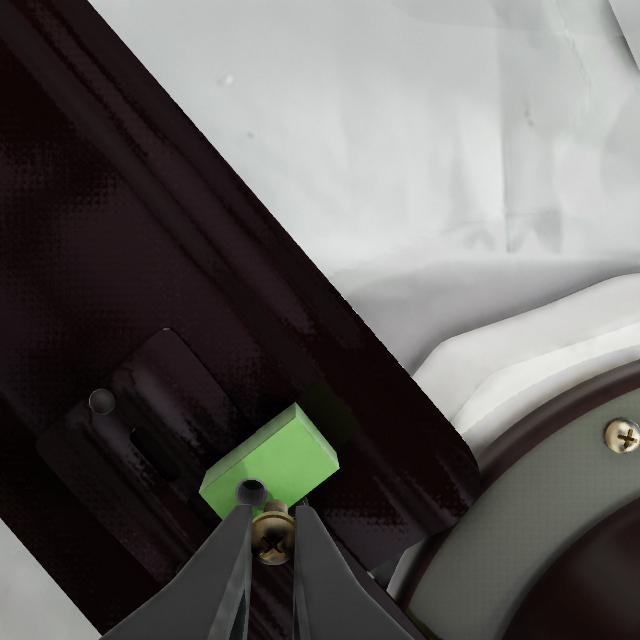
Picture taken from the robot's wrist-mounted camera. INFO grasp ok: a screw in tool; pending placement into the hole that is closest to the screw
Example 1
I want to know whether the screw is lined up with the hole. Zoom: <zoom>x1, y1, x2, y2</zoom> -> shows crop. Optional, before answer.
<zoom>210, 460, 340, 590</zoom>
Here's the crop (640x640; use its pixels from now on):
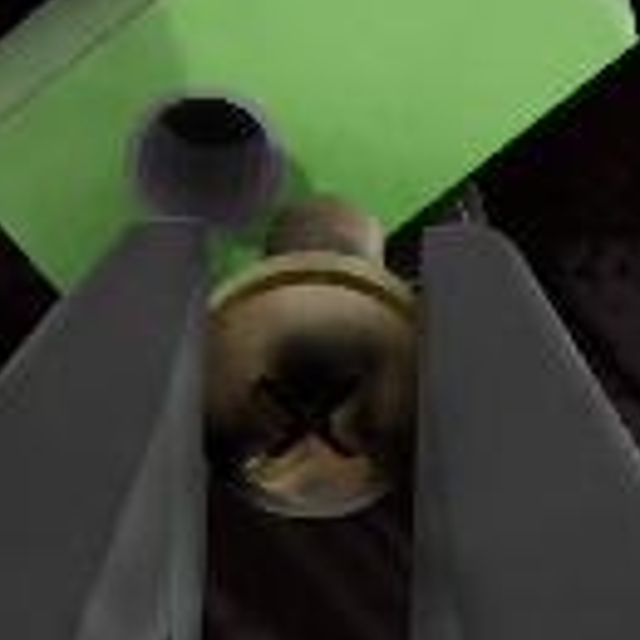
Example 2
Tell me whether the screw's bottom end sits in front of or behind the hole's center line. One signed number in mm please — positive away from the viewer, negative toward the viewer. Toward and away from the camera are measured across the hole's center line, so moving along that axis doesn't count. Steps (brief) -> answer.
Leading end at [325, 240], hole at [204, 161]
Gap along the axis ≈ 2.9 mm
Pushed straight in, it lands at [327, 210]
Its miss has a component of 37.3 px away from the viewer
Scale that way ≈ 22.6 px/mm
Offset = 37.3 / 22.6 = 1.7 mm
Answer: 1.7
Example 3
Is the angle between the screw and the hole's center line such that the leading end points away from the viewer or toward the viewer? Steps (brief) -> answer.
Leading end at [325, 240]
10 mm back along its center line: [313, 384]
If it were straight, that would be at [318, 355]
The difference has a component of 29.6 px away from the viewer
At about 24.87 px/mm, that's 29.6 / 24.87 = 1.2 mm
Its rear end leans asin(1.2 / 10) = 7° that way, so its leading end points toward the viewer
Answer: toward
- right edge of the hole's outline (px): [272, 168]
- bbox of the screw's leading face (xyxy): [265, 187, 384, 293]
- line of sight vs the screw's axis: 32°
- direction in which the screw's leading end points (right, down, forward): [-0.02, -0.25, 0.97]
